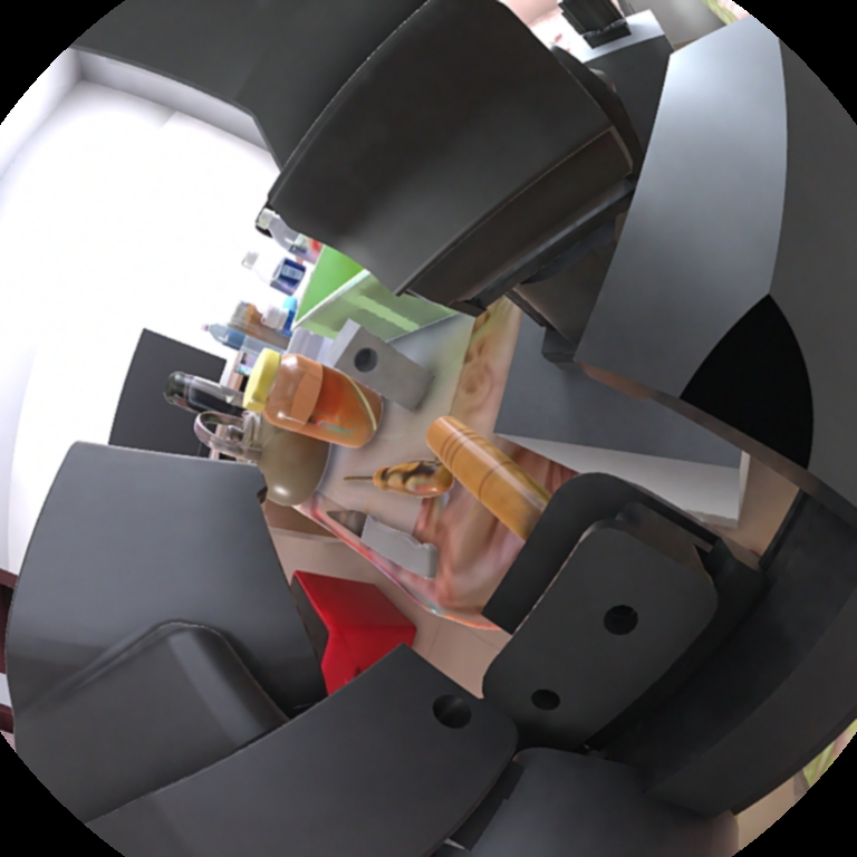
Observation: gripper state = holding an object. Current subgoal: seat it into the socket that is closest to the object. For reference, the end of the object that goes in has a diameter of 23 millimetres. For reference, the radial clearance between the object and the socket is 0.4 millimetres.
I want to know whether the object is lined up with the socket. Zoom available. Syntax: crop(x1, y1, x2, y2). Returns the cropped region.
crop(220, 280, 570, 630)
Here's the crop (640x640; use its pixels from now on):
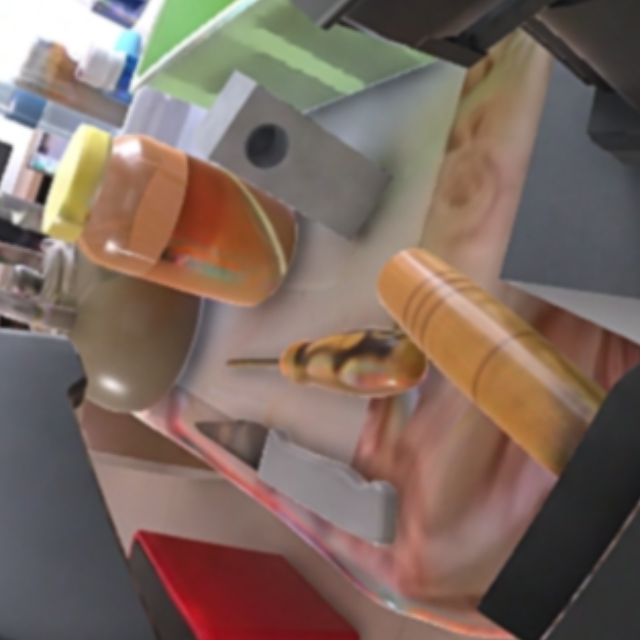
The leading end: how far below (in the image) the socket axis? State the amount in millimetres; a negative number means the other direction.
-7.3
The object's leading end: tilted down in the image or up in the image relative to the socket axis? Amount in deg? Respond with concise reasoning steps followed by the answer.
Leading end at (408, 280)
50 mm back along its center line: (508, 369)
If it were straight, that would be at (511, 371)
The difference has a component of 3.1 px up in the image
At about 3.28 px/mm, that's 3.1 / 3.28 = 0.9 mm
Its rear end leans asin(0.9 / 50) = 1° that way, so its leading end points down in the image
Final answer: Down, 1°
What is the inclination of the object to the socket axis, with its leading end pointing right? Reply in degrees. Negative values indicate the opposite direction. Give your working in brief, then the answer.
Leading end at (408, 280)
50 mm back along its center line: (508, 369)
If it were straight, that would be at (511, 371)
The difference has a component of 3.8 px left
At about 3.48 px/mm, that's 3.8 / 3.48 = 1.1 mm
Its rear end leans asin(1.1 / 50) = 1° that way, so its leading end points right
Final answer: 1
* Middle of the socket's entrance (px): (267, 146)
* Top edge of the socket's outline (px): (265, 123)
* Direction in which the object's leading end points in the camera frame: [-0.45, -0.42, 0.79]
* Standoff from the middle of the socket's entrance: 161.4 mm
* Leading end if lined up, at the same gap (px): (441, 291)
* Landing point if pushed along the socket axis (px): (243, 136)
